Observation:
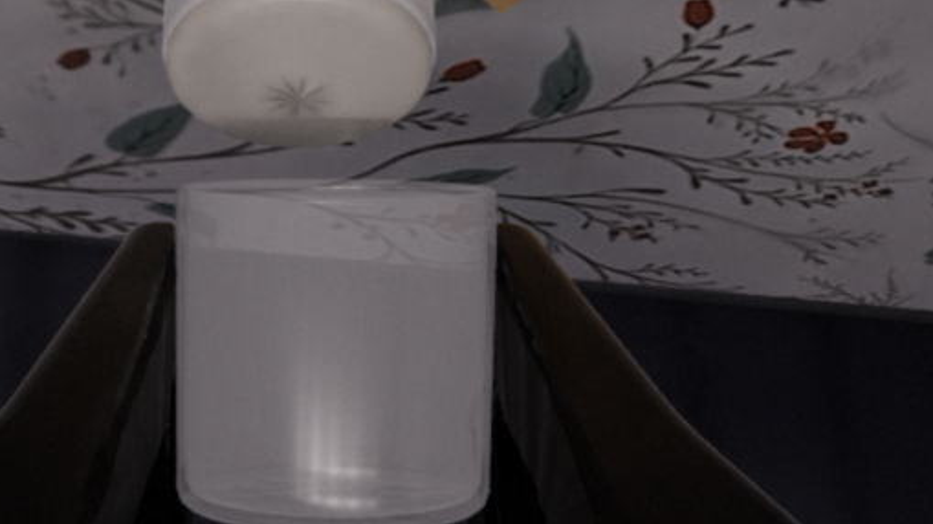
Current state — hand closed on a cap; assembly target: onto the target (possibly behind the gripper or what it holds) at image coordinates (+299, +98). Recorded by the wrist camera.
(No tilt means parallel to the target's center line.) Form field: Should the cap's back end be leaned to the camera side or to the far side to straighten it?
The back end should be leaned 26° to the camera side.
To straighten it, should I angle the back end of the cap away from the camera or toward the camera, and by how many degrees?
Toward the camera, 26 degrees
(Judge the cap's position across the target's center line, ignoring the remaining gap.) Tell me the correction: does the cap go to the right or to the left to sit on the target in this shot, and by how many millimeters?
To the left, 3 millimeters
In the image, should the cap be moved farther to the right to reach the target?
No
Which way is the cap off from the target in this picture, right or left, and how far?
Right, 3 mm
